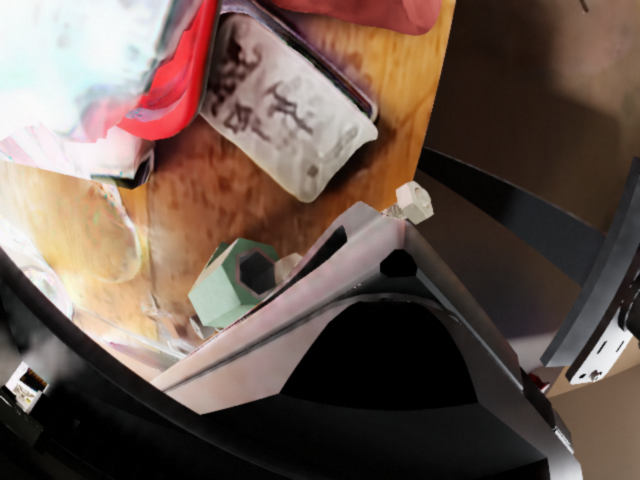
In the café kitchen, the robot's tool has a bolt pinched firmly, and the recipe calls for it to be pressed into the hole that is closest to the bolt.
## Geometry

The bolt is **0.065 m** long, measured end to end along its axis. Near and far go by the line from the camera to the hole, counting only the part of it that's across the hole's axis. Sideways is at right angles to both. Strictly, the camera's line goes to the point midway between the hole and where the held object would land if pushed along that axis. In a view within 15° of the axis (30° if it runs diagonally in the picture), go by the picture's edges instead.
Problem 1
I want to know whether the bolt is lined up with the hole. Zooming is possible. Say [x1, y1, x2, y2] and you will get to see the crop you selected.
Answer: [180, 200, 350, 370]
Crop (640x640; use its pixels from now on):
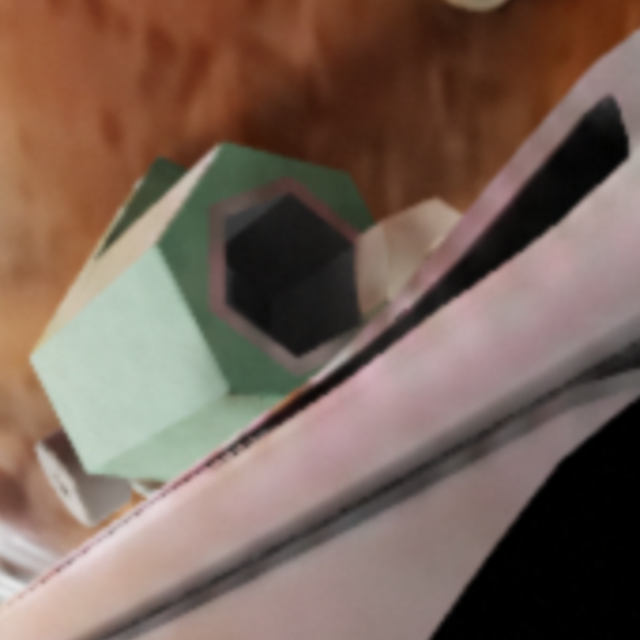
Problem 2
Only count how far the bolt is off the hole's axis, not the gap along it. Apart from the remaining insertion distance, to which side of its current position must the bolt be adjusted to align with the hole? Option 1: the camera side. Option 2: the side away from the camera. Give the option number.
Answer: 1
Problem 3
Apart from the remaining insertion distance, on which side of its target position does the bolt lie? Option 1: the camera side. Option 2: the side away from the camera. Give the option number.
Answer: 2
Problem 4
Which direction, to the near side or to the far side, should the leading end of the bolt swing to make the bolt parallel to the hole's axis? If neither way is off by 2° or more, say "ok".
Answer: ok
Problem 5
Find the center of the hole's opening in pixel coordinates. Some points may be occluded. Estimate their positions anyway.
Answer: (293, 272)
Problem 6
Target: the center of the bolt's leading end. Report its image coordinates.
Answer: (412, 288)
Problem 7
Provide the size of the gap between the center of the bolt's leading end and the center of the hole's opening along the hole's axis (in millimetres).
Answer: 2.0 mm
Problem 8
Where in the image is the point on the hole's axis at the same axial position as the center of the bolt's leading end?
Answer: (303, 265)
